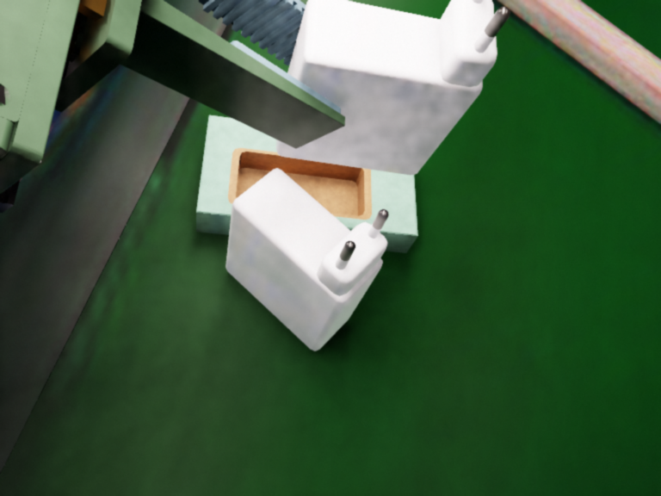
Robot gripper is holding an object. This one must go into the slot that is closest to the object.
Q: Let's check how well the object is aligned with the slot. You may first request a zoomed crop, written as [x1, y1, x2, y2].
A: [70, 0, 460, 390]
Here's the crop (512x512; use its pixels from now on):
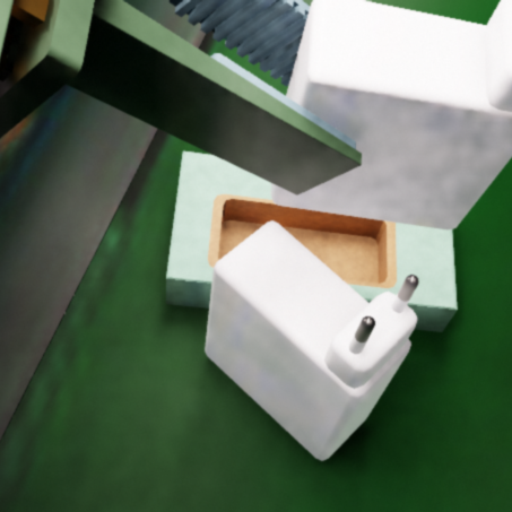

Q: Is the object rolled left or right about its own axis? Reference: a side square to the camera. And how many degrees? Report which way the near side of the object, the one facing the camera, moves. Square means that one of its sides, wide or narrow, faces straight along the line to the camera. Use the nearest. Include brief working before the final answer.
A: Across its leading end, its midline runs from [273, 170] to [452, 198]
Square to the camera, that would run from [282, 141] to [446, 226]
So it's rolled about 22° right
Answer: right, 22°

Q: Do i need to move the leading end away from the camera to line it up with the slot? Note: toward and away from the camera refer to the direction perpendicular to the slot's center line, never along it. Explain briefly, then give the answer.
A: Leading end at [365, 184], slot at [305, 240]
Gap along the axis ≈ 49.7 mm
Pushed straight in, it lands at [335, 266]
Its miss has a component of 15.1 px toward the camera
Scale that way ≈ 2.27 px/mm
Offset = 15.1 / 2.27 = 6.7 mm
Answer: yes

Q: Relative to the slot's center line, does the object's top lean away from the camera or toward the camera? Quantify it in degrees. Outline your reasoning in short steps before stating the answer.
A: Leading end at [365, 184]
50 mm back along its center line: [414, 86]
If it were straight, that would be at [407, 67]
The difference has a component of 14.4 px toward the camera
At about 2.79 px/mm, that's 14.4 / 2.79 = 5.2 mm
Its top leans asin(5.2 / 50) = 6° that way, so its leading end points away from the camera
Answer: toward, 6°

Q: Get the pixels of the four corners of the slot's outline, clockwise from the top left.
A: [223, 197], [386, 218], [387, 284], [217, 265]

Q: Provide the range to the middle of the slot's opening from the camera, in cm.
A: 29.8 cm

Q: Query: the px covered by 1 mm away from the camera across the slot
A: 2.3
